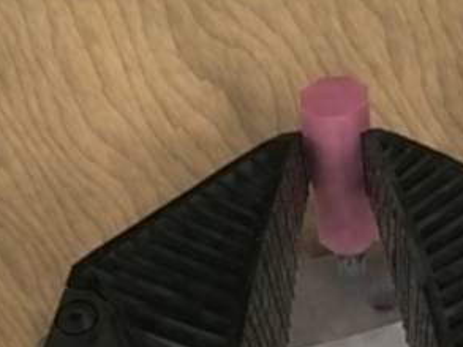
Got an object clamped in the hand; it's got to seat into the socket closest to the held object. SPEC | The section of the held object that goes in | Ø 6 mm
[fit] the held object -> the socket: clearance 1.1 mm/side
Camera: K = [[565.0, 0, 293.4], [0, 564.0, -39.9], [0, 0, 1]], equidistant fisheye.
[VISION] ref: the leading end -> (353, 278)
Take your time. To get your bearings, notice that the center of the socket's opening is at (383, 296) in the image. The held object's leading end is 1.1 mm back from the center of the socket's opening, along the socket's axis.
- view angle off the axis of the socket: 27°
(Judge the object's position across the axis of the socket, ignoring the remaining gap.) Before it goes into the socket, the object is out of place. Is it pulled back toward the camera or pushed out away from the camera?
Pushed out
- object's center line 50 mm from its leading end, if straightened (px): (341, 138)
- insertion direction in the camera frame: [0.12, 0.88, 0.47]
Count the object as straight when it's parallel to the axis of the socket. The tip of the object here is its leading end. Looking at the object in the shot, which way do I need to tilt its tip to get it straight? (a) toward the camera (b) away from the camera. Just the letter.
b
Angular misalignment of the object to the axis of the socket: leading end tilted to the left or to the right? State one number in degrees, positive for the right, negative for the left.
1
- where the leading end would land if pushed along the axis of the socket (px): (353, 280)
